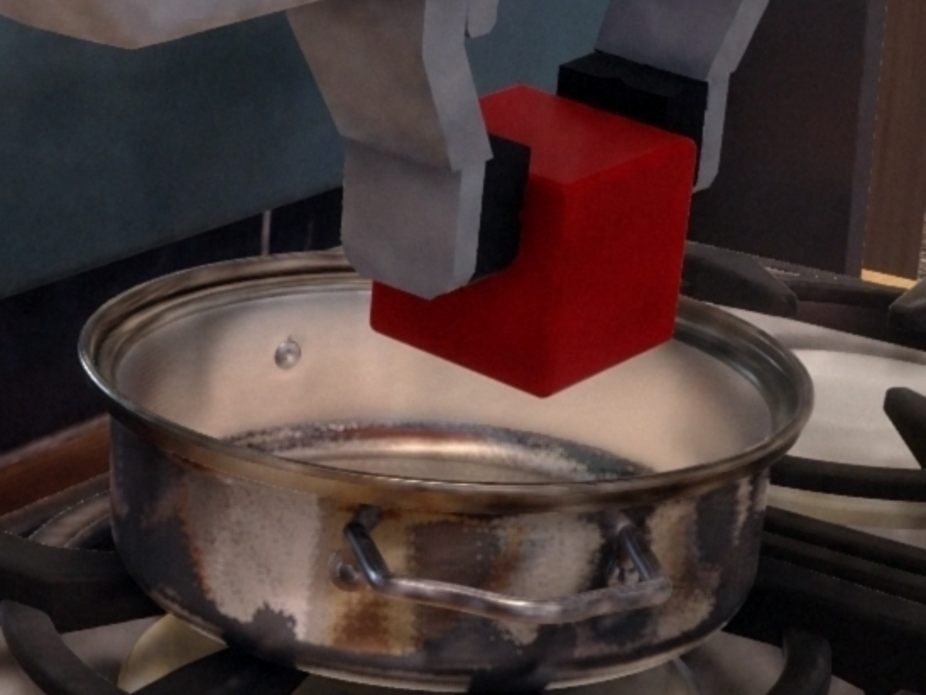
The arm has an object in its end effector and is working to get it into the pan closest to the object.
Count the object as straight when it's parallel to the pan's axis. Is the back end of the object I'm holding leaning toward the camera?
Yes.
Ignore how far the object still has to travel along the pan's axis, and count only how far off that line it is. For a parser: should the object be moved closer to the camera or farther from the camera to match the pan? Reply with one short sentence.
It should be moved farther from the camera.
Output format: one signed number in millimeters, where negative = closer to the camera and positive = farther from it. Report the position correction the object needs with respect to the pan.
5
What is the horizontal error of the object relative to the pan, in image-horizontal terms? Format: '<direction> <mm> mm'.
right 10 mm
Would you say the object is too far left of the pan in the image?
No
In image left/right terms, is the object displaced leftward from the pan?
No
